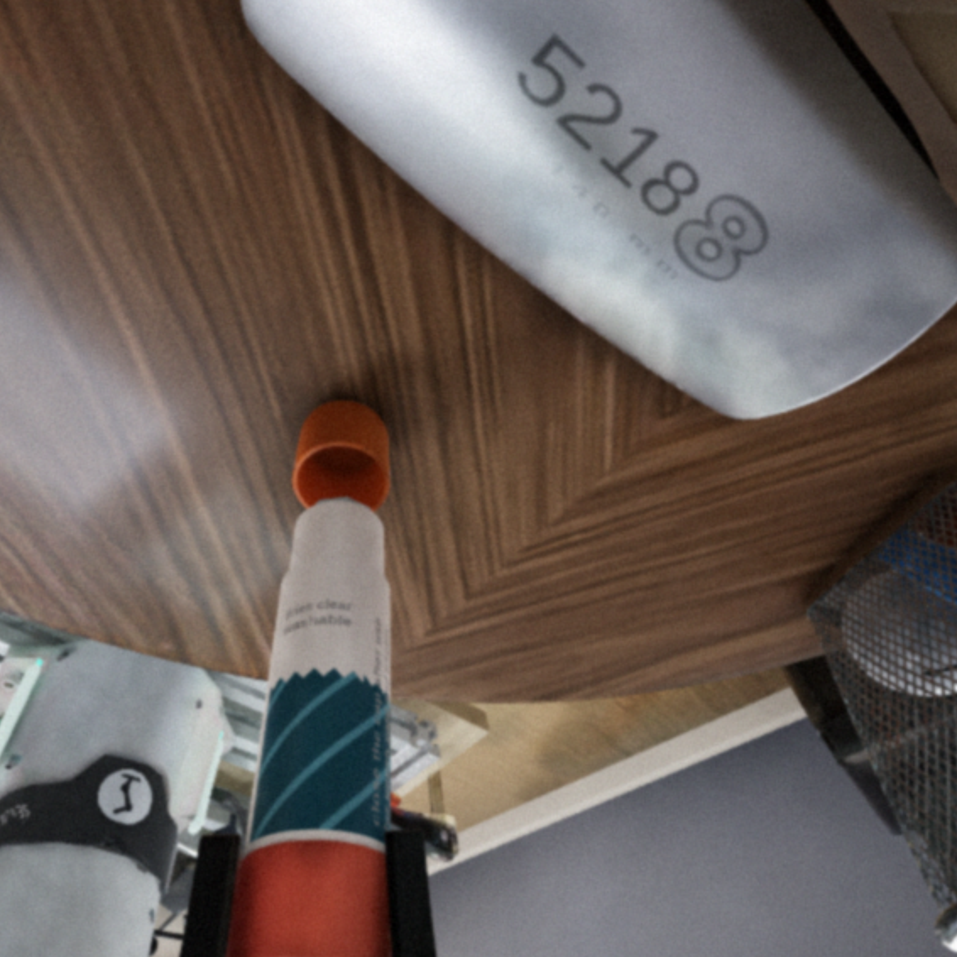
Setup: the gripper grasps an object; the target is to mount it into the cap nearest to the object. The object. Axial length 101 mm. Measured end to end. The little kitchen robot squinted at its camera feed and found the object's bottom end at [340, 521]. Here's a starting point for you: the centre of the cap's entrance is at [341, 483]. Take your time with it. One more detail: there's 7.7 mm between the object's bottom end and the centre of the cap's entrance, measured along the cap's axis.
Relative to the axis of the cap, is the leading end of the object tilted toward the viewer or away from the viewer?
toward
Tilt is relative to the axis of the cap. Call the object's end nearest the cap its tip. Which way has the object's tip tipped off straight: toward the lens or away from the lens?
Toward the lens, by 7.6°.
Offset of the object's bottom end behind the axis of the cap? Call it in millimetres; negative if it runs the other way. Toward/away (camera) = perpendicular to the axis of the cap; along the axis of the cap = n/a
6.9
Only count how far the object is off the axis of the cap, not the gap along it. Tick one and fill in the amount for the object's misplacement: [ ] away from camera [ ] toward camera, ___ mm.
Away from camera, 6.9 mm
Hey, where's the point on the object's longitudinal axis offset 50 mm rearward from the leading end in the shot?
[329, 689]
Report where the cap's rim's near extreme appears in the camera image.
[343, 445]
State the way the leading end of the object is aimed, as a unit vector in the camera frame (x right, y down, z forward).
[-0.02, -0.72, 0.69]
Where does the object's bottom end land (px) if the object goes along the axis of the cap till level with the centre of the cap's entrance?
[341, 504]
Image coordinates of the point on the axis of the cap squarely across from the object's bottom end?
[340, 500]
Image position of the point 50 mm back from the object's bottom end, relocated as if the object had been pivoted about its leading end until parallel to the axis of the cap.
[330, 671]
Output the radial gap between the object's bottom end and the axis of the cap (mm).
6.9 mm
